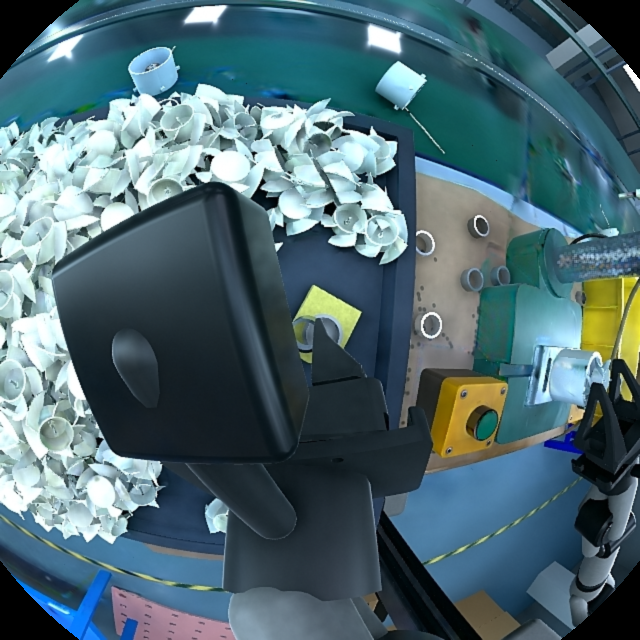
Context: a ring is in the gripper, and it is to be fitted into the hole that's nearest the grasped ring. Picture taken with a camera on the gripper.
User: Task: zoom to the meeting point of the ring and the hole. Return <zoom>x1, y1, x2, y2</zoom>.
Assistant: <zoom>230, 270, 360, 400</zoom>
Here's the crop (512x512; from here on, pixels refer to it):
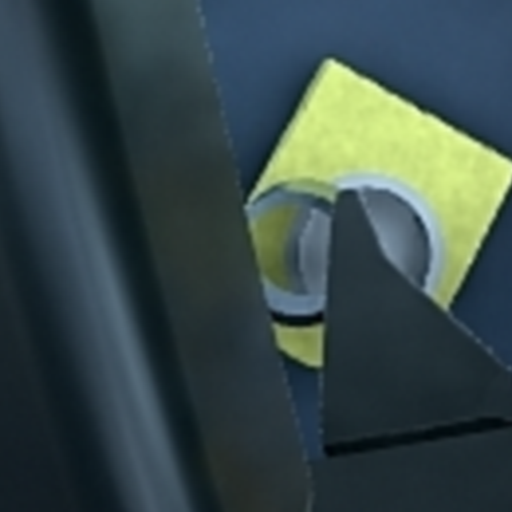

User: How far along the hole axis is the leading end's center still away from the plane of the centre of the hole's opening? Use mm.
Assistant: Can't tell exactly from nearly end-on: roughly 0 to 21 mm. A look from the side would help.
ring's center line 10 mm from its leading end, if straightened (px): (314, 246)
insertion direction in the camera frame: [-0.20, -0.01, 0.98]

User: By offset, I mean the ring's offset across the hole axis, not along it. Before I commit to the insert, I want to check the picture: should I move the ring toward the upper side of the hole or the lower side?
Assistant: Move it toward the lower side in the picture.

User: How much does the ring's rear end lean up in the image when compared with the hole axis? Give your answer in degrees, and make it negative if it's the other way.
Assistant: -11

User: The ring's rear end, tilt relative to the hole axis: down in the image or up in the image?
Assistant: down
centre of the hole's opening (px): (366, 254)
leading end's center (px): (305, 243)
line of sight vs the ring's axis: 17 deg
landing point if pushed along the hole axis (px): (297, 241)
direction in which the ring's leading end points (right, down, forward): [0.11, -0.20, 0.97]
